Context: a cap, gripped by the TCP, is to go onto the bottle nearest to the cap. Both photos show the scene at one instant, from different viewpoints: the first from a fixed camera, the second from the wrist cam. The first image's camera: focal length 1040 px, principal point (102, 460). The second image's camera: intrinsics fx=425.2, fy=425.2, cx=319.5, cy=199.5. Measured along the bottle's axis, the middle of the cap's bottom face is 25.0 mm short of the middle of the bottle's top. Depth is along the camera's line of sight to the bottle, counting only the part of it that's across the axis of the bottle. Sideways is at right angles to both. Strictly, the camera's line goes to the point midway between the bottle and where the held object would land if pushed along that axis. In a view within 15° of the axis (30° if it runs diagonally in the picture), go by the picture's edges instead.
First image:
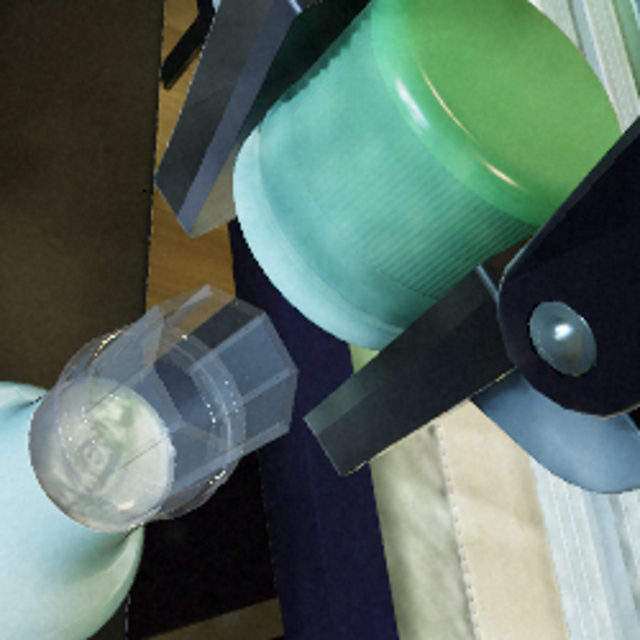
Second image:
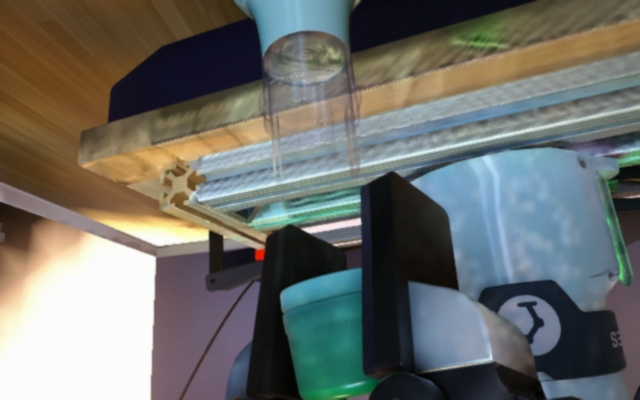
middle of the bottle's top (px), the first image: (223, 368)
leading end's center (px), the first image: (350, 233)
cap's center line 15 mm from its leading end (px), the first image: (465, 126)
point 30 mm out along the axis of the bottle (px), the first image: (402, 242)
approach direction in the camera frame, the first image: [-0.43, 0.29, 0.86]
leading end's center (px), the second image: (341, 281)
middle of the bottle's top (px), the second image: (317, 175)
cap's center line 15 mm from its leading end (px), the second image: (357, 357)
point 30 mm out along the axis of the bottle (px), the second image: (329, 308)
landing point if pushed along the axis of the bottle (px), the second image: (329, 170)
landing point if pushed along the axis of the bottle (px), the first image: (210, 339)
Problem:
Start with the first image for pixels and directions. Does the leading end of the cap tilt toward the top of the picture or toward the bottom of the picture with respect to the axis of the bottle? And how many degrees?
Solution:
down, 5°
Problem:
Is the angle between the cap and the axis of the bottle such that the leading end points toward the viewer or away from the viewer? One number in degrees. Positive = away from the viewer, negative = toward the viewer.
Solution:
-5
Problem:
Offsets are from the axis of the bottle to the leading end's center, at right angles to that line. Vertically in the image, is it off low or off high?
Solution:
High
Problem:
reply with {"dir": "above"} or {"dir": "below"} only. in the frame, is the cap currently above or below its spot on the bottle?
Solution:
{"dir": "above"}
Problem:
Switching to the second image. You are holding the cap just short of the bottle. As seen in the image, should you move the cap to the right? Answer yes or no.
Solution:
No
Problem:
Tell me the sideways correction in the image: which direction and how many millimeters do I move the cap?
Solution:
Left, 3.0 mm
